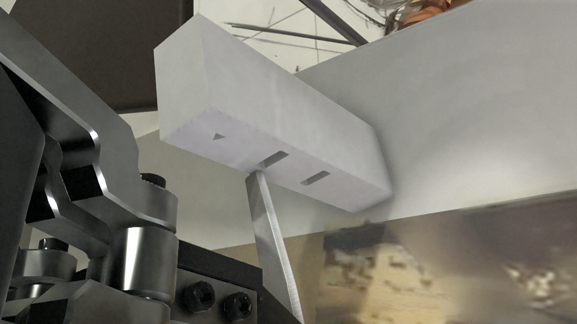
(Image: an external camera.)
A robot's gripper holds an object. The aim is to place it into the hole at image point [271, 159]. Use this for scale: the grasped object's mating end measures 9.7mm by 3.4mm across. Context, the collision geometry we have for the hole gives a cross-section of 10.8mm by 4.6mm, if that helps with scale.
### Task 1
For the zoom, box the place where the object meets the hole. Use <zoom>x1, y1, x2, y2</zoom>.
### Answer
<zoom>190, 110, 330, 250</zoom>
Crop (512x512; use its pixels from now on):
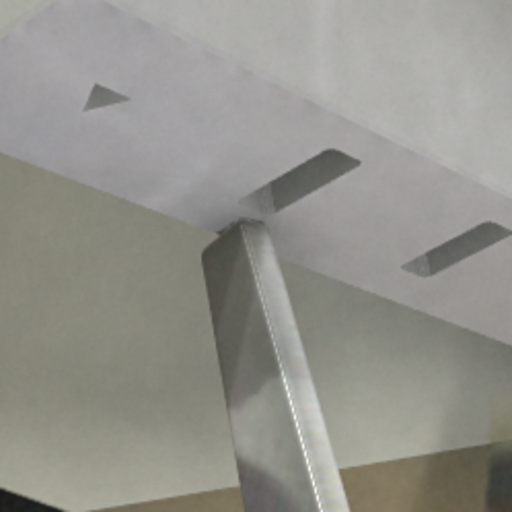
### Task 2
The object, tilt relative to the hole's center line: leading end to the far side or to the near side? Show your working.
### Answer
If it were straight, the object would be seen about 63° from end-on
It's seen about 60° from end-on
Its rear end leans 63 - 60 = 3° to the near side, so its leading end points to the far side
Answer: Far side
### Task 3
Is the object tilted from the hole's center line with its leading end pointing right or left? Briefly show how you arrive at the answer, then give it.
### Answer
Leading end at [233, 235]
20 mm back along its center line: [278, 438]
If it were straight, that would be at [268, 445]
The difference has a component of 10.4 px right
At about 12.01 px/mm, that's 10.4 / 12.01 = 0.9 mm
Its rear end leans asin(0.9 / 20) = 3° that way, so its leading end points left
Answer: Left
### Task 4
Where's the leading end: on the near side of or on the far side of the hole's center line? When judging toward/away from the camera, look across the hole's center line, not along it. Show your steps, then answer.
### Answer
Leading end at [233, 235], hole at [299, 182]
Gap along the axis ≈ 0.0 mm
Pushed straight in, it lands at [233, 235]
Its miss has a component of 40.3 px to the far side
Scale that way ≈ 5.41 px/mm
Offset = 40.3 / 5.41 = 7.4 mm
Answer: Far side
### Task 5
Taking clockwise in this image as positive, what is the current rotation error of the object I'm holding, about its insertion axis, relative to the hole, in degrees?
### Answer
-11°
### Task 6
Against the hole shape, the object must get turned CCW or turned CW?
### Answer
CW
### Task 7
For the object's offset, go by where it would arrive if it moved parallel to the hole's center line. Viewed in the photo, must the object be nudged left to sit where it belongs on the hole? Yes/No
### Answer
No
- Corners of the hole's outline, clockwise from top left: [235, 202], [330, 147], [364, 162], [269, 216]
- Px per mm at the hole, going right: 11.7
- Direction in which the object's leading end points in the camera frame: [-0.22, -0.83, 0.51]
